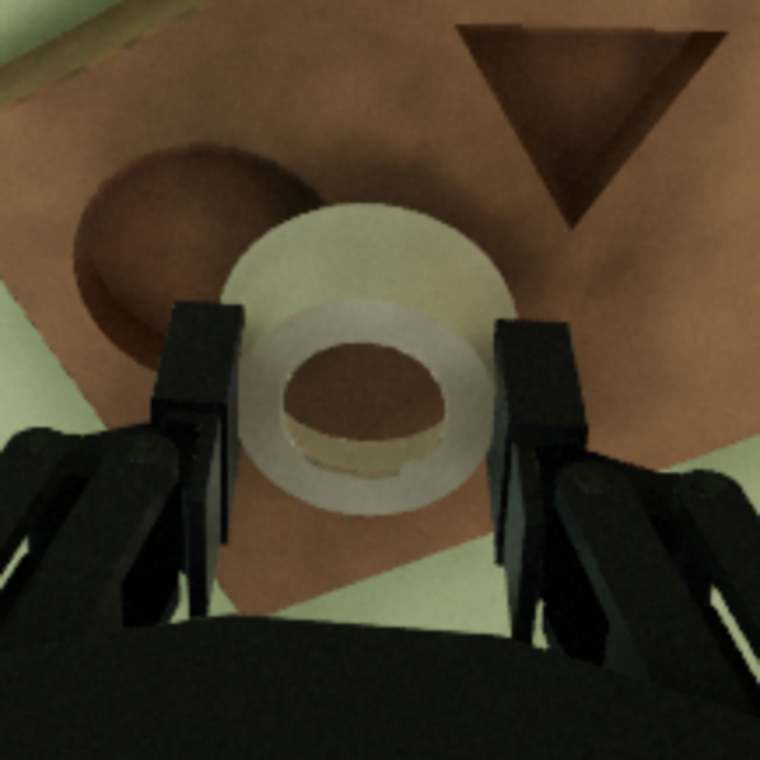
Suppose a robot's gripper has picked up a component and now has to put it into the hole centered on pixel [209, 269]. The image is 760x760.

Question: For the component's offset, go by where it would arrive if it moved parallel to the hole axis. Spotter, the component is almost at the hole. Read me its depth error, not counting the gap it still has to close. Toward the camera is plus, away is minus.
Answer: +6.4 mm
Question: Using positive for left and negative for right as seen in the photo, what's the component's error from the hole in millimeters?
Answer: -20.6 mm
